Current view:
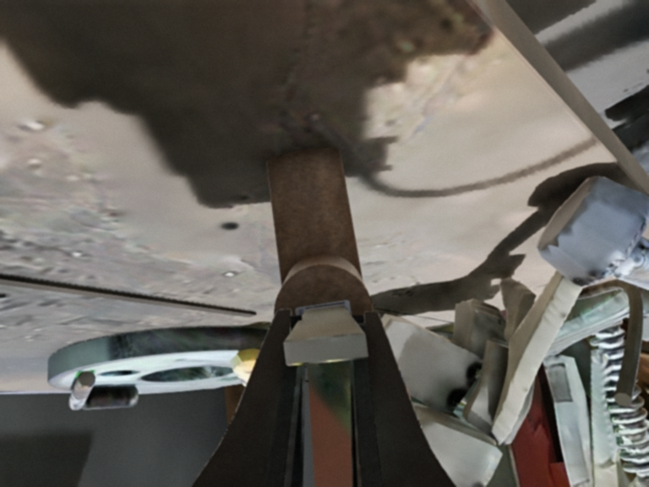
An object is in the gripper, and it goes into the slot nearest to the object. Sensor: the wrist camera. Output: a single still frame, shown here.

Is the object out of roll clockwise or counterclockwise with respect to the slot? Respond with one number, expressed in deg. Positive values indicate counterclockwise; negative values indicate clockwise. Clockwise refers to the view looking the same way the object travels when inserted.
-1
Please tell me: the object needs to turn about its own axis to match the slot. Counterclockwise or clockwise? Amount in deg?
Counterclockwise, 1°
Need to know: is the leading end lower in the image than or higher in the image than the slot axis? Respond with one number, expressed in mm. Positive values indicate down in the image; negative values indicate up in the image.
-0.3
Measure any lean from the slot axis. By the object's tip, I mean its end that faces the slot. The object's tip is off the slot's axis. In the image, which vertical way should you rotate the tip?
Up
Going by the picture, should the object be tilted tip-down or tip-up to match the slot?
tip-up
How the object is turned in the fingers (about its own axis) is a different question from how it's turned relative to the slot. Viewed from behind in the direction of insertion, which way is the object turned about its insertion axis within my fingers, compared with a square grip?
Anticlockwise
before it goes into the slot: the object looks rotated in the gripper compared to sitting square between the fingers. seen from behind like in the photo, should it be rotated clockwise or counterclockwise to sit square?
clockwise
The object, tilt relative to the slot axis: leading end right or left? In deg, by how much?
0°
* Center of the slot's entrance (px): (323, 314)
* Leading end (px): (325, 315)
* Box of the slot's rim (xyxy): [298, 301, 348, 327]
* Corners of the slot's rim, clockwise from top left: (298, 308), (345, 301), (348, 320), (301, 327)
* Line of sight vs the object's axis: 5°
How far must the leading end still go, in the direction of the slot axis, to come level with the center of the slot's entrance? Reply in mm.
Unclear from nearly end-on: roughly 0 to 12 mm. A side view would help.
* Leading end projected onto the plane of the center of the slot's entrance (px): (325, 313)
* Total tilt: 6°
